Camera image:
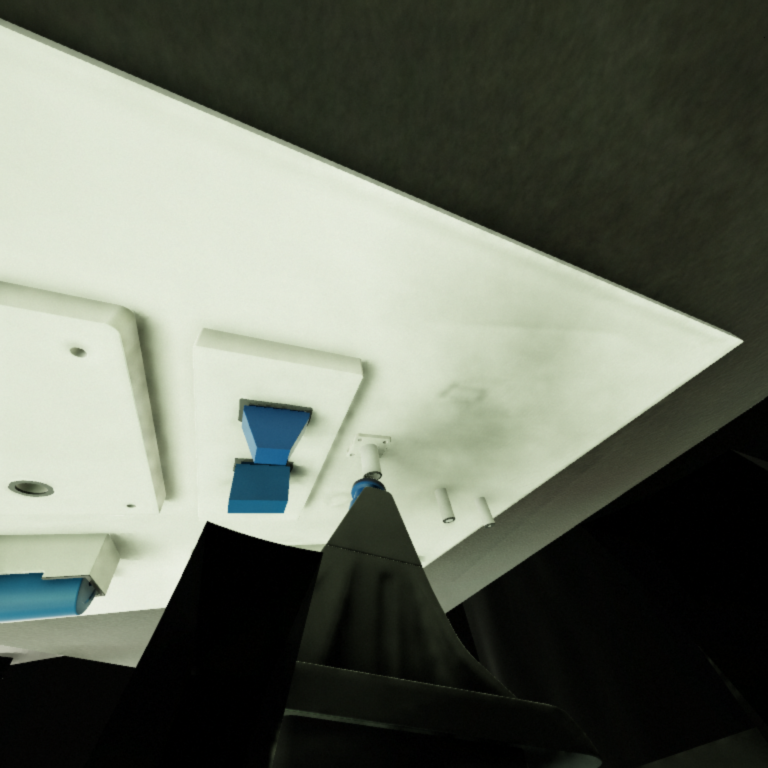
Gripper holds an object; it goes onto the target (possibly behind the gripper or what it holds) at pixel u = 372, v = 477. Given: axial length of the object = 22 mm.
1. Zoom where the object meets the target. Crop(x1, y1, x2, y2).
crop(320, 440, 420, 540)
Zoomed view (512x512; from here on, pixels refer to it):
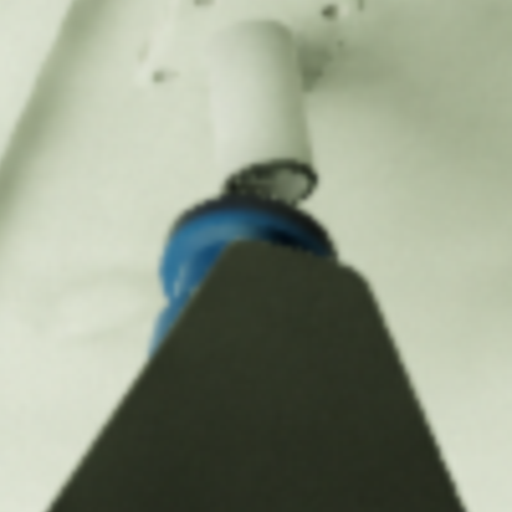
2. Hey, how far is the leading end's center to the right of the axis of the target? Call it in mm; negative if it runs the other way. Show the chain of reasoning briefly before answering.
Leading end at [251, 253], target at [270, 190]
Gap along the axis ≈ 6.7 mm
Pushed straight on, it lands at [242, 179]
Its miss has a component of 26.0 px to the left
Scale that way ≈ 11.75 px/mm
Offset = 26.0 / 11.75 = 2.2 mm
So: -2.2
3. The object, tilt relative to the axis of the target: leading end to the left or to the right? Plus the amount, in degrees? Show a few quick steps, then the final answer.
Leading end at [251, 253]
10 mm back along its center line: [235, 355]
If it were straight, that would be at [267, 376]
The difference has a component of 28.4 px to the left
At about 13.11 px/mm, that's 28.4 / 13.11 = 2.2 mm
Its back end leans asin(2.2 / 10) = 13° that way, so its leading end points to the right
So: right, 13°
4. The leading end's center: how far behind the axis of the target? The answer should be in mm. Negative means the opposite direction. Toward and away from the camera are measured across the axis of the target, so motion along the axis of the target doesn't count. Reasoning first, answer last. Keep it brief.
Leading end at [251, 253], target at [270, 190]
Gap along the axis ≈ 6.7 mm
Pushed straight on, it lands at [242, 179]
Its miss has a component of 15.6 px toward the viewer
Scale that way ≈ 5.66 px/mm
Offset = 15.6 / 5.66 = 2.8 mm
So: -2.8
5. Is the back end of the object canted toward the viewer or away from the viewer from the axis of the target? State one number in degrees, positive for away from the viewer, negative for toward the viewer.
-19
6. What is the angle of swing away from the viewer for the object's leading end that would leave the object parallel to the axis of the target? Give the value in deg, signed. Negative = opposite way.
-19
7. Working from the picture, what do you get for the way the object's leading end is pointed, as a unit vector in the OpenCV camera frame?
[0.08, -0.46, 0.88]
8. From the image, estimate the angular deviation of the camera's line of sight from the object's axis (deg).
47°
